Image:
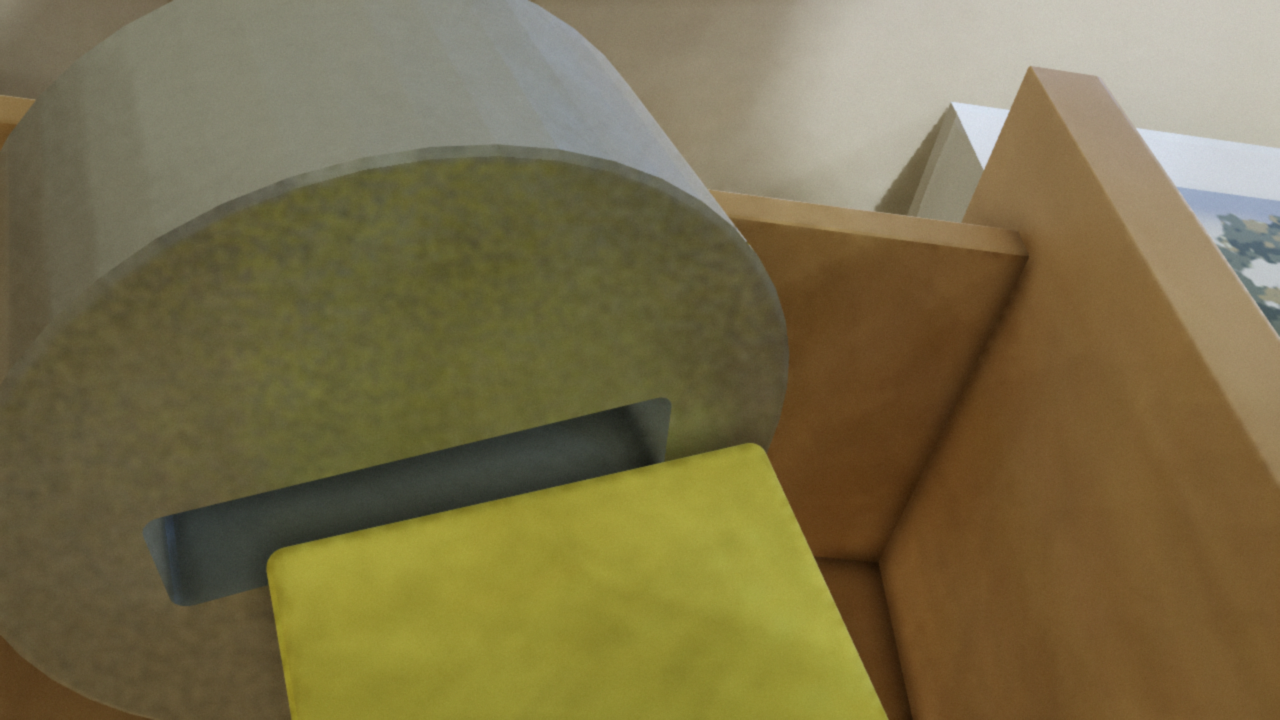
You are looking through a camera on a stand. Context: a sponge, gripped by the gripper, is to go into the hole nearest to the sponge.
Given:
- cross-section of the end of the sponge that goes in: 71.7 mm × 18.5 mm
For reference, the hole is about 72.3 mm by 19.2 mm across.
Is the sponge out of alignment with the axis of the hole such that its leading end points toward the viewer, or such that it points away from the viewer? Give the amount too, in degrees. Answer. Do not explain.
11.8° toward
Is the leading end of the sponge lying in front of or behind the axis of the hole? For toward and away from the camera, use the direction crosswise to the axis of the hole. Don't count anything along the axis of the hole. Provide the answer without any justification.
Behind
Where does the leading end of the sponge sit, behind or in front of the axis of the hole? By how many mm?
7 mm behind
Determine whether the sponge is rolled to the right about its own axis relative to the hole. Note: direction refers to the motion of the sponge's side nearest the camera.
Yes
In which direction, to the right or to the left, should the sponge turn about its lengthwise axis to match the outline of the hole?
Left
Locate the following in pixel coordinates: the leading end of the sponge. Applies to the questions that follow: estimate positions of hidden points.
[526, 515]
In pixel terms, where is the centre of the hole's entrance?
[431, 497]
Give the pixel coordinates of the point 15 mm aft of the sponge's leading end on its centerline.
[556, 610]
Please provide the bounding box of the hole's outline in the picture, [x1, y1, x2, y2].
[138, 391, 673, 610]
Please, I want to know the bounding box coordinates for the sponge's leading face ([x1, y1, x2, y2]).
[263, 433, 761, 601]
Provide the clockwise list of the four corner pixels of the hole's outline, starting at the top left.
[138, 522], [673, 391], [662, 477], [173, 610]
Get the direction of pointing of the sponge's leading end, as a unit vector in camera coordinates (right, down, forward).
[-0.33, -0.80, 0.50]
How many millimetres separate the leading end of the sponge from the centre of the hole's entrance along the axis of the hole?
4 mm
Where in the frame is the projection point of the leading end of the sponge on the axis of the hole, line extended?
[438, 518]
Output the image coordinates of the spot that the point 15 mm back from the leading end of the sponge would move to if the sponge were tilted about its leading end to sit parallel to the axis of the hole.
[560, 598]
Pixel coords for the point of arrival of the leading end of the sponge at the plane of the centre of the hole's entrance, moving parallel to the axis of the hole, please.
[518, 496]
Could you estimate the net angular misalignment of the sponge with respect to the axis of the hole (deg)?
12.4
